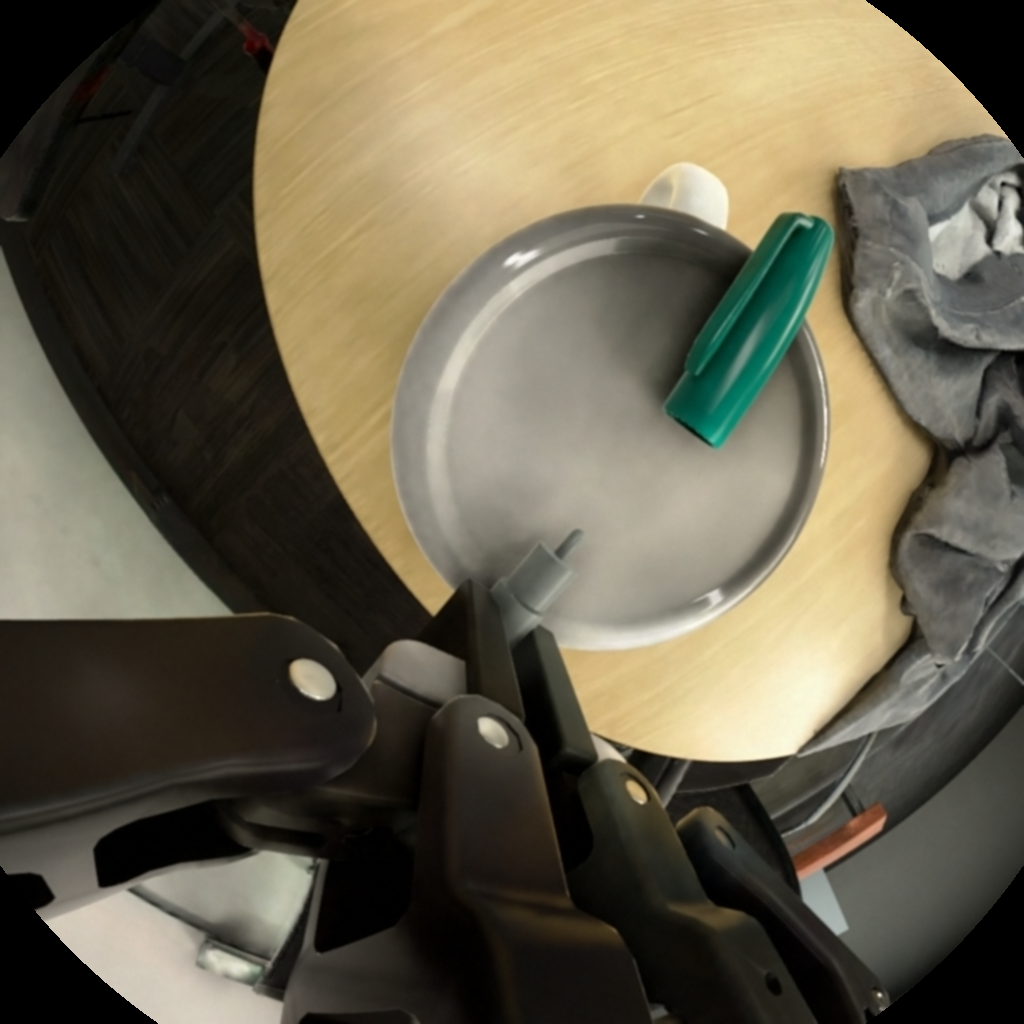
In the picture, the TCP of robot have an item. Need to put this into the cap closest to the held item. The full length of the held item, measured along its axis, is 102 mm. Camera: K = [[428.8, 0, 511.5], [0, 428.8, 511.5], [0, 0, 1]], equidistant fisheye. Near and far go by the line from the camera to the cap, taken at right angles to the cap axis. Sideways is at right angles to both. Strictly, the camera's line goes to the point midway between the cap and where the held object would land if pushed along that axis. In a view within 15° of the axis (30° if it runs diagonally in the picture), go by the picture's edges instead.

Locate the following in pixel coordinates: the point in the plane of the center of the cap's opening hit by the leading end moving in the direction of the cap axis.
(668,412)

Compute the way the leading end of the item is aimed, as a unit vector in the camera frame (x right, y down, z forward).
[0.63, -0.76, -0.15]

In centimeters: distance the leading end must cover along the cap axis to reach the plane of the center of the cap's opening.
2.64 cm

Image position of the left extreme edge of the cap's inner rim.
(664,410)

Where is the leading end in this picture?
(582,530)

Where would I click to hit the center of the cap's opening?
(689,429)

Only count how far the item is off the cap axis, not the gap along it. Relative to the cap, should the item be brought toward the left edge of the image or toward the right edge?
It should be brought toward the right edge.

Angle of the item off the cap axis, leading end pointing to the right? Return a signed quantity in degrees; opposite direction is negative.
3

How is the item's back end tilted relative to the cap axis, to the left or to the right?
Left

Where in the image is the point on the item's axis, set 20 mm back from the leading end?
(513,608)

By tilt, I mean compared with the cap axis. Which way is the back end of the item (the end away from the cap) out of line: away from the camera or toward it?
Toward it

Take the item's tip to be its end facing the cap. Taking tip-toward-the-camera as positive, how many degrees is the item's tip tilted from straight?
-11 degrees
